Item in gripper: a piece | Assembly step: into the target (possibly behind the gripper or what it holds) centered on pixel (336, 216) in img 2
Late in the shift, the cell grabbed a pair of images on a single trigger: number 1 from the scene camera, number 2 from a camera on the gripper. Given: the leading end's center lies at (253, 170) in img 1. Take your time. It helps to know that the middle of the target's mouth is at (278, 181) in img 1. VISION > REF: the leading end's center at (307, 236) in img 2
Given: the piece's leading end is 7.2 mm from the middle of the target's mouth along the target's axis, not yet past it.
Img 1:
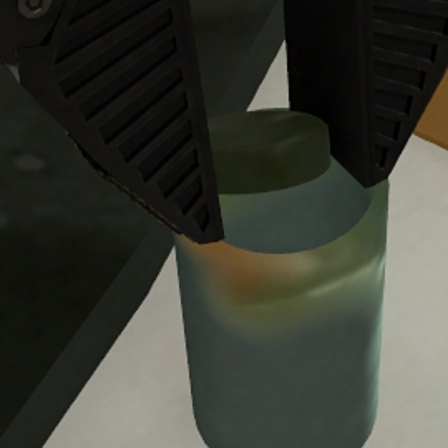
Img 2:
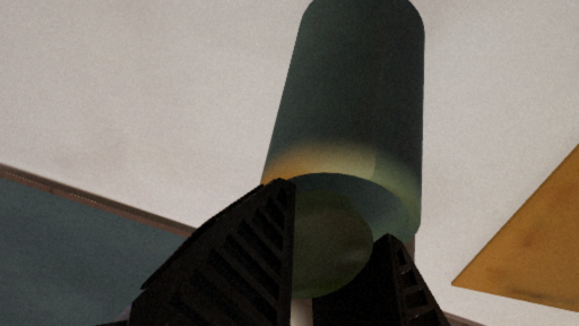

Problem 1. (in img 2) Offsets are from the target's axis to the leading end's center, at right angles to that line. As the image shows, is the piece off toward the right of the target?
No
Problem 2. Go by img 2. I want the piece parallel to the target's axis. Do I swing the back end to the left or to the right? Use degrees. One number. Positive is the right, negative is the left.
-22
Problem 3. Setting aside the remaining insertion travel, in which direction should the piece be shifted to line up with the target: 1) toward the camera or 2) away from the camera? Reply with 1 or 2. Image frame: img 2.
2
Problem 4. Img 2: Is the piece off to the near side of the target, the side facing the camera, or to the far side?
near
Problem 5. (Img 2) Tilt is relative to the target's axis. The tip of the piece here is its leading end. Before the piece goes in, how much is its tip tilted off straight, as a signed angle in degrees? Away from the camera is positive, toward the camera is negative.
+18°
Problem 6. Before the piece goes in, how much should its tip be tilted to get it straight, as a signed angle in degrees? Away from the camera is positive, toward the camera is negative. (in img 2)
-18°
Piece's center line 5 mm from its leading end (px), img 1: (250, 141)
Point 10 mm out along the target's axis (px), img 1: (277, 139)
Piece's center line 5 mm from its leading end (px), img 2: (313, 251)
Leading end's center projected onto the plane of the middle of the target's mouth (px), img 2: (312, 209)
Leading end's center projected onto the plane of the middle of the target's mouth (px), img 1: (254, 199)
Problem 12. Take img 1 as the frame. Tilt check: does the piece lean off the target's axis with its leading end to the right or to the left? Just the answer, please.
Right
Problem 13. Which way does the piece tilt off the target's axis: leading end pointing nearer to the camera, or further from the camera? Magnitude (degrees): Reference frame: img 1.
29 degrees nearer
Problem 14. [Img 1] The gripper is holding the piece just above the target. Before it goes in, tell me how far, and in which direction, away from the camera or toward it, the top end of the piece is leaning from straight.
29 degrees, away from the camera
